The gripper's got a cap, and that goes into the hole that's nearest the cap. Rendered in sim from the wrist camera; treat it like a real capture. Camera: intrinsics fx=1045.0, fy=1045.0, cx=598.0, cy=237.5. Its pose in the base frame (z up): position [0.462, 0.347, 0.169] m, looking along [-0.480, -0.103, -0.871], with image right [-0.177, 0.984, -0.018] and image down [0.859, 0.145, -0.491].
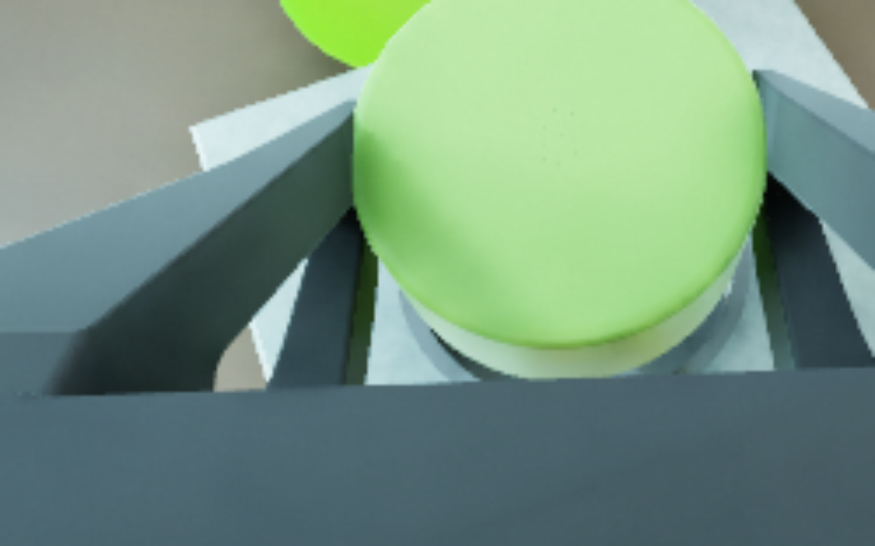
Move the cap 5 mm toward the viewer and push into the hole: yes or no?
No. That move goes the wrong way. Tilt the cap's upper end 11° away from the viewer, pivoting on its bottom. Shift the cap 5 mm away from the viewer. Then slide it straight in.
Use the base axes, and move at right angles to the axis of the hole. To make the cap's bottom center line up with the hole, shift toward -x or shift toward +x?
-x
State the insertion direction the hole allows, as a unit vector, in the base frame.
[0.00, 0.00, -1.00]
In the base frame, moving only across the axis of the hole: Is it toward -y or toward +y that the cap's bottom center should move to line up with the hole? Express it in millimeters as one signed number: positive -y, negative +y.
1
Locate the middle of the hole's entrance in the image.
(573, 253)
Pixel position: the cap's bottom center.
(565, 204)
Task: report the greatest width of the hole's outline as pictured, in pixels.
319
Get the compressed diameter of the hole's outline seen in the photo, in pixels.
280
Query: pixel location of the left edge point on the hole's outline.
(413, 267)
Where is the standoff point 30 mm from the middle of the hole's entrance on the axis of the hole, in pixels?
(564, 143)
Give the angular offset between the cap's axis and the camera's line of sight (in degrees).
20
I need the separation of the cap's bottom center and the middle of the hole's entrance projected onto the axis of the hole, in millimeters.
22
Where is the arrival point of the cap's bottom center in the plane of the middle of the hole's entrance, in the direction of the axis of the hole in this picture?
(572, 280)
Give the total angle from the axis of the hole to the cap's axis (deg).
11
